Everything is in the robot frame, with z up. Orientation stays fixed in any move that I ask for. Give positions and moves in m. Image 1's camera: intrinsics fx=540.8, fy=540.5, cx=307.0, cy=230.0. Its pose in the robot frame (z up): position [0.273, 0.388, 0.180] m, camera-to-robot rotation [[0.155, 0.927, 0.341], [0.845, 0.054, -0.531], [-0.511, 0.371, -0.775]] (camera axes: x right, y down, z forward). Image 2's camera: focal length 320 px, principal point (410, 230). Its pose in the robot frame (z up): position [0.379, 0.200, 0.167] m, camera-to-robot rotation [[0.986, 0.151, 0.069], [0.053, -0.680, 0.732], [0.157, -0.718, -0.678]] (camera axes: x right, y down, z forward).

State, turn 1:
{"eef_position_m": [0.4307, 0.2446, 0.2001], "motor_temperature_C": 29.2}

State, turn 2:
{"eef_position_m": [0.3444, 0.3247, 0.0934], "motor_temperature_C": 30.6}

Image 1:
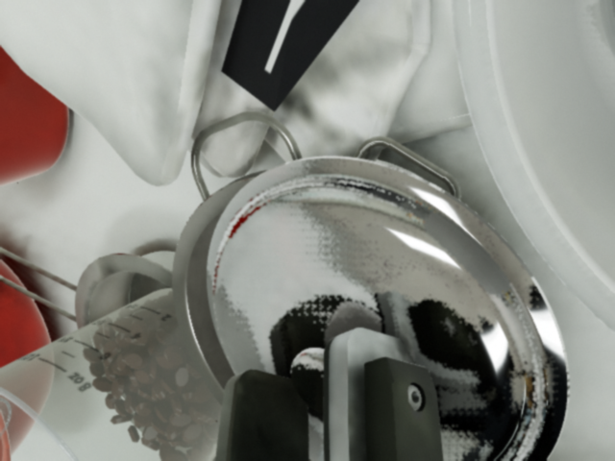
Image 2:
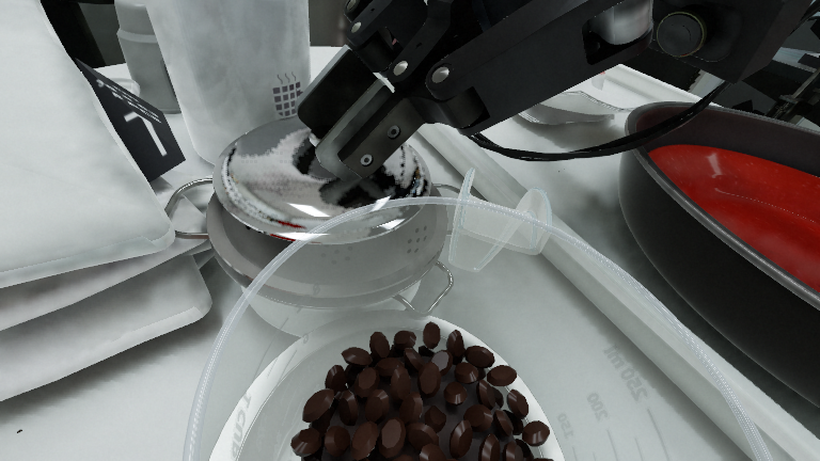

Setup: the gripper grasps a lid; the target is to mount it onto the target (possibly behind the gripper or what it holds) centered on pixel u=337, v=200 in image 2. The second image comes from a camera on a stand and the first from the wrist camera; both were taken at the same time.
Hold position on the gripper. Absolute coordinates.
[0.3444, 0.3247, 0.0934]

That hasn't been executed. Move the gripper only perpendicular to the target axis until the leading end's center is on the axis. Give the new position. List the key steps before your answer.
Now at [0.3444, 0.3247, 0.0934]
Move by [0.0074, -0.0184, 0.0000]
x: 0.3444 + 0.0074 = 0.3518
y: 0.3247 - 0.0184 = 0.3063
z: 0.0934 + 0.0000 = 0.0934
=> [0.3518, 0.3063, 0.0934]
